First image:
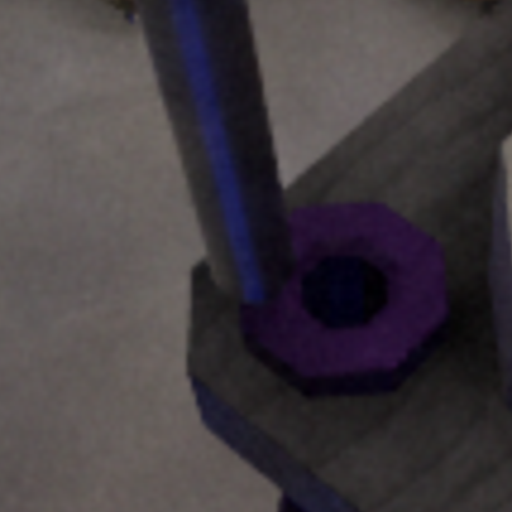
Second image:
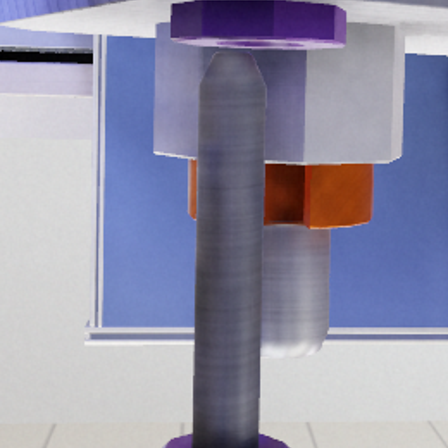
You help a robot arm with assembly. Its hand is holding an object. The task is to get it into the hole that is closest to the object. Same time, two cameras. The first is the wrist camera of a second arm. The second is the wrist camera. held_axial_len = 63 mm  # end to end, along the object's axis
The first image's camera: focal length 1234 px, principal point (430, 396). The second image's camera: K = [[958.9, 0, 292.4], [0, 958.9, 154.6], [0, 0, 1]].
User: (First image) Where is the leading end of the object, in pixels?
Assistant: (259, 288)

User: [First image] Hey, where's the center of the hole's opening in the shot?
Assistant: (343, 283)

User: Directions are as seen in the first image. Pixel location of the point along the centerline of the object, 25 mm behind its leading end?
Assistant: (208, 75)

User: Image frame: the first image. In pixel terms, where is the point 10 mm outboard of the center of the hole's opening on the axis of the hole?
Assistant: (336, 211)

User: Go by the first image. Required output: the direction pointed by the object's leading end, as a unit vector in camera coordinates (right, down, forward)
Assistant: [0.02, 0.50, 0.86]

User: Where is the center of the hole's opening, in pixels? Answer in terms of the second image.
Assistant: (259, 44)

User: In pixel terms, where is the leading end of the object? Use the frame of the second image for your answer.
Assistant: (233, 52)

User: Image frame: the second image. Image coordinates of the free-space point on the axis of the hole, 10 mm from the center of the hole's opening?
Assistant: (257, 135)

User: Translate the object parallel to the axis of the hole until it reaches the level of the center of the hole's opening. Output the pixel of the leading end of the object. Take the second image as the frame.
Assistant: (233, 39)

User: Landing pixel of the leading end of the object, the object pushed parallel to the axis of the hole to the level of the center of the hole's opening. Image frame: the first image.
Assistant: (261, 297)

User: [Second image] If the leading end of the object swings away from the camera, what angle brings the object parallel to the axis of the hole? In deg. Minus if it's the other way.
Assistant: -1

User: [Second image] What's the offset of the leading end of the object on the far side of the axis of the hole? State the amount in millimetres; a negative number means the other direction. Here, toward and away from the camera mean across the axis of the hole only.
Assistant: -7

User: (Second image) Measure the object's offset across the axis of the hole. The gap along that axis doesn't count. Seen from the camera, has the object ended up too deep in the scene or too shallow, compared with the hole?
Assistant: Too shallow

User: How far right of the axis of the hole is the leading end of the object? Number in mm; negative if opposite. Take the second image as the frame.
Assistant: -3
